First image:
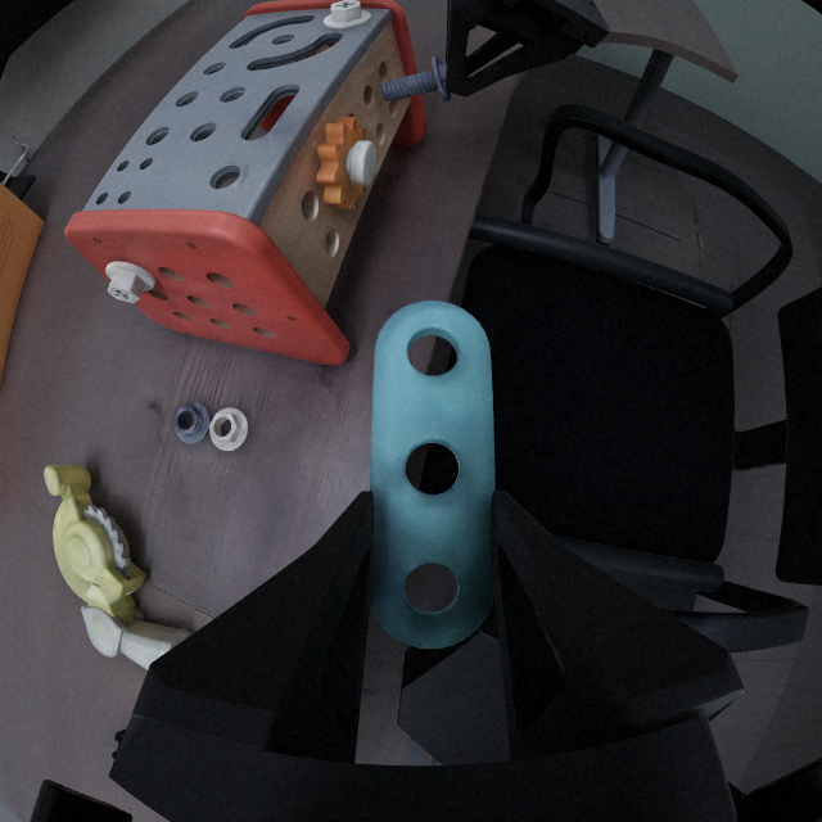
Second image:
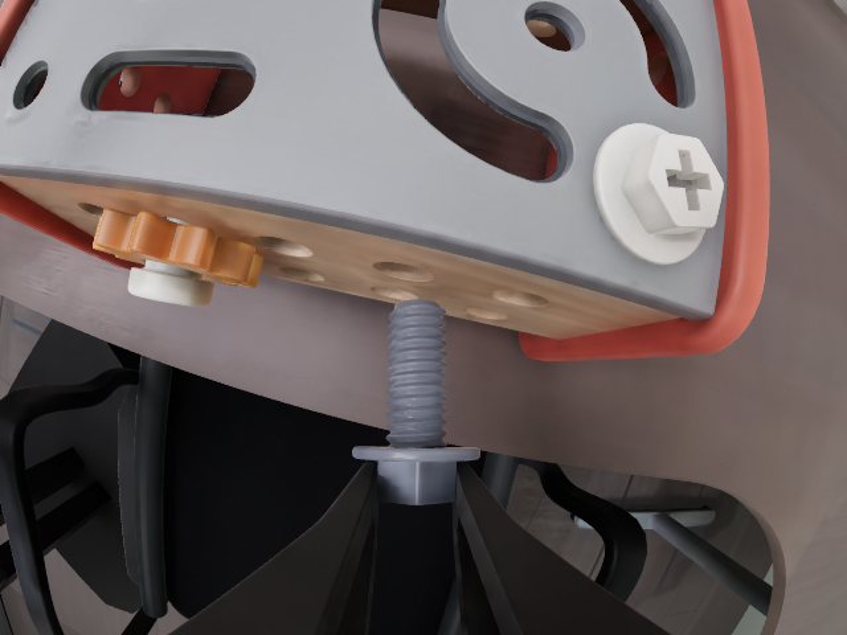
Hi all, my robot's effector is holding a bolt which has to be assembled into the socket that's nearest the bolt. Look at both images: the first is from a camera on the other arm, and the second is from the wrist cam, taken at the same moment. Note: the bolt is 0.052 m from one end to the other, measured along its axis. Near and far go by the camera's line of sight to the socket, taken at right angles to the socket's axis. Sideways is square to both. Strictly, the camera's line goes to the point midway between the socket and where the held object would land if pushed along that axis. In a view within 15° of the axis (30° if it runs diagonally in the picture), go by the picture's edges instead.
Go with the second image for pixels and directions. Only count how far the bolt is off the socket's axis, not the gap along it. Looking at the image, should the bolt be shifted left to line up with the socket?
Yes
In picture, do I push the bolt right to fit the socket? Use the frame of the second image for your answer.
No
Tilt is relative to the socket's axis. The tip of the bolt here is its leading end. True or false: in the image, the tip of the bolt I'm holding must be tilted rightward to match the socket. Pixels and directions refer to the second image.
True
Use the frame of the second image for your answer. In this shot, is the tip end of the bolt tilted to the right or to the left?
It's tilted to the left.
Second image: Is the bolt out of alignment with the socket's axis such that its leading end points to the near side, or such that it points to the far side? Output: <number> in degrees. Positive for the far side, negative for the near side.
10
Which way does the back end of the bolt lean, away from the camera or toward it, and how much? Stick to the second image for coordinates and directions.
Toward the camera, 10 degrees.
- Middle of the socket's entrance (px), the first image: (368, 97)
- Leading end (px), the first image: (383, 92)
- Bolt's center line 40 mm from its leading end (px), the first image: (441, 77)
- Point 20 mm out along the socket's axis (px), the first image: (397, 95)
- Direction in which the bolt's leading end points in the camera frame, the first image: [-0.93, 0.01, 0.36]
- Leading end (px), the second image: (419, 306)
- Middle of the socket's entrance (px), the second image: (403, 272)
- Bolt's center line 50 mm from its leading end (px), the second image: (417, 491)
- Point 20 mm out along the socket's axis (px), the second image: (388, 342)
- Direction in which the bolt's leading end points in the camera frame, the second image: [0.01, -0.95, 0.30]
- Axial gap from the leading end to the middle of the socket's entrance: 9 mm
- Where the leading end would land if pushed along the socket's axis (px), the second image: (425, 277)
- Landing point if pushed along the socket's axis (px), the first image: (372, 93)
